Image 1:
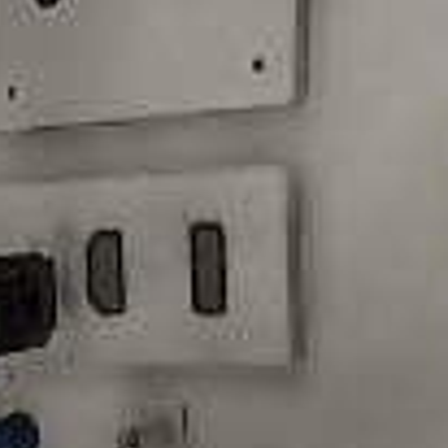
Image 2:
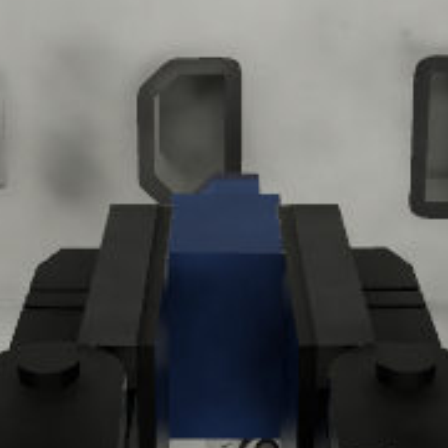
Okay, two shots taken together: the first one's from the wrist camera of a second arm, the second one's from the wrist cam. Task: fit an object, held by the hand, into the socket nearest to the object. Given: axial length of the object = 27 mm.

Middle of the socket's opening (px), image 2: [189, 138]
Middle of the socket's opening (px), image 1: [104, 272]
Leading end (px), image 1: [45, 293]
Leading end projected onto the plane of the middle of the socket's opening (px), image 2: [225, 157]
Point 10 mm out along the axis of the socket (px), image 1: [82, 275]
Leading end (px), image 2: [224, 242]

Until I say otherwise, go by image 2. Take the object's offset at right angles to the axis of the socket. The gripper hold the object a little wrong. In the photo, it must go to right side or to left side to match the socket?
Left side

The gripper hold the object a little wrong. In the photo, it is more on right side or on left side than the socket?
Right side

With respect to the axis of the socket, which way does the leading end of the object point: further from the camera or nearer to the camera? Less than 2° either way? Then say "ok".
ok
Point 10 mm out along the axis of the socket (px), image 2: [187, 161]
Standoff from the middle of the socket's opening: 31.1 mm

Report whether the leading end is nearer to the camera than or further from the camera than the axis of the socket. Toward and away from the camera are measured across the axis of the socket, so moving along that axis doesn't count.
Further

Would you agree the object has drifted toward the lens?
No
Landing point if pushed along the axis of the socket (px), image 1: [118, 282]
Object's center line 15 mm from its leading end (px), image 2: [225, 297]
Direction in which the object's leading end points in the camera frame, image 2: [-0.02, -0.32, 0.95]

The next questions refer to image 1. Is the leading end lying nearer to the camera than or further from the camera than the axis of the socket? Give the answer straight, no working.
Nearer

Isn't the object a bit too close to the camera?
Yes
